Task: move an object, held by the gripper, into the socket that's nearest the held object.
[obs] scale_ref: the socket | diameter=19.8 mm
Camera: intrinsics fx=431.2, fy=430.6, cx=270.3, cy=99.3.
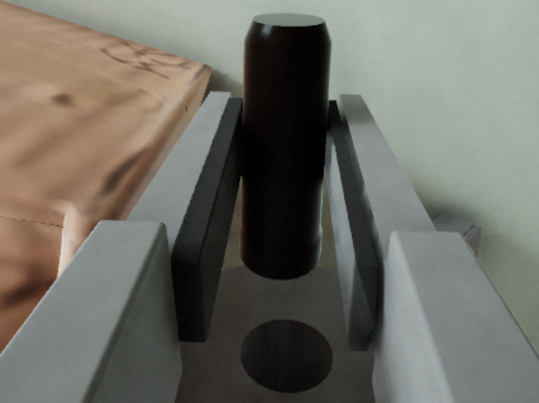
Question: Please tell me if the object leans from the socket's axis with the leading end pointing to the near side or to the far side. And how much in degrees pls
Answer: far side, 8°
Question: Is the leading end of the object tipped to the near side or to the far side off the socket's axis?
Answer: far side
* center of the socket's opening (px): (286, 352)
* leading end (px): (280, 250)
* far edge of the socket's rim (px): (287, 319)
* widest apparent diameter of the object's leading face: 81 px
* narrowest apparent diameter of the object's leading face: 55 px
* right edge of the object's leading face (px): (320, 252)
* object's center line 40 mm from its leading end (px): (286, 60)
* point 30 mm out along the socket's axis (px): (291, 225)
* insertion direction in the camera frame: [-0.03, 0.98, 0.22]
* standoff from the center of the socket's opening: 24 mm
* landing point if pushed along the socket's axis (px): (276, 351)
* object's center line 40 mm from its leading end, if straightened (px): (287, 54)
